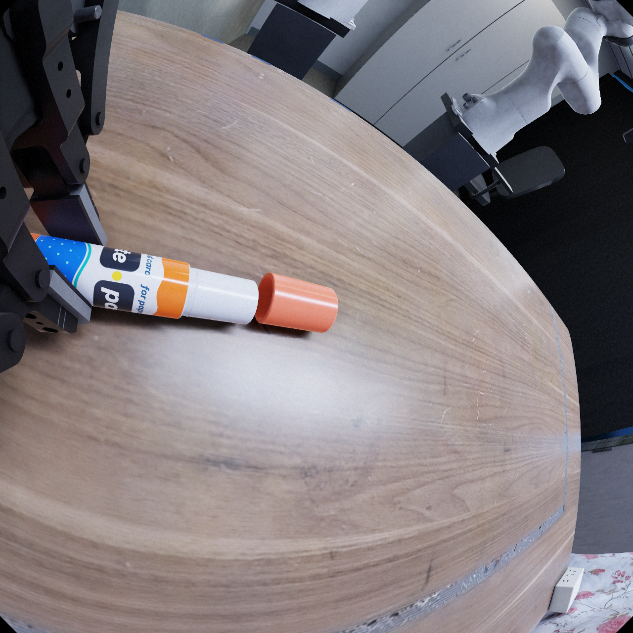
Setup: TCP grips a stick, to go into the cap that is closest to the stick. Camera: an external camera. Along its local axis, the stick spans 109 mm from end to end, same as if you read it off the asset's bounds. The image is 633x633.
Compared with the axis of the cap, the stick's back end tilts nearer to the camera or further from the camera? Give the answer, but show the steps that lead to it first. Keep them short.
If it were straight, the stick would be seen about 73° from end-on
It's seen about 67° from end-on
Its back end leans 73 - 67 = 6° nearer to the camera, so its leading end points further from the camera
So: Nearer
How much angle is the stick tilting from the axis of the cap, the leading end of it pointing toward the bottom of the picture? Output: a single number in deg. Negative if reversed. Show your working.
Leading end at (248, 302)
50 mm back along its center line: (140, 283)
If it were straight, that would be at (141, 281)
The difference has a component of 1.8 px toward the bottom of the picture
At about 2.43 px/mm, that's 1.8 / 2.43 = 0.7 mm
Its back end leans asin(0.7 / 50) = 1° that way, so its leading end points toward the top of the picture
So: -1
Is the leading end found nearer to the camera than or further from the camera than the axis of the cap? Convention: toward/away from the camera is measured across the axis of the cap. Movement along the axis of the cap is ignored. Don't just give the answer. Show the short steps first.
Leading end at (248, 302), cap at (263, 297)
Gap along the axis ≈ 7.9 mm
Pushed straight in, it lands at (264, 305)
Its miss has a component of 2.3 px nearer to the camera
Scale that way ≈ 0.72 px/mm
Offset = 2.3 / 0.72 = 3.2 mm
So: Nearer
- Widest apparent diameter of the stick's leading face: 44 px
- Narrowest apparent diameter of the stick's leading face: 18 px
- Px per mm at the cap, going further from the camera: 0.7
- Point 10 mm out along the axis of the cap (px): (244, 293)
